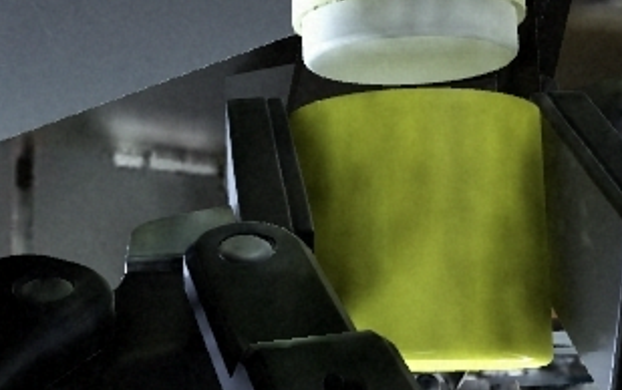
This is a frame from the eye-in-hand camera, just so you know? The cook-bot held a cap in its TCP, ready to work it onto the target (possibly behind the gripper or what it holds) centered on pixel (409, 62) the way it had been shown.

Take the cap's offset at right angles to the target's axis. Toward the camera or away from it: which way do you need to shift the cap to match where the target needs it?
Toward
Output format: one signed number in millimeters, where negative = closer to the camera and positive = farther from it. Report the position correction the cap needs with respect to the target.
-8
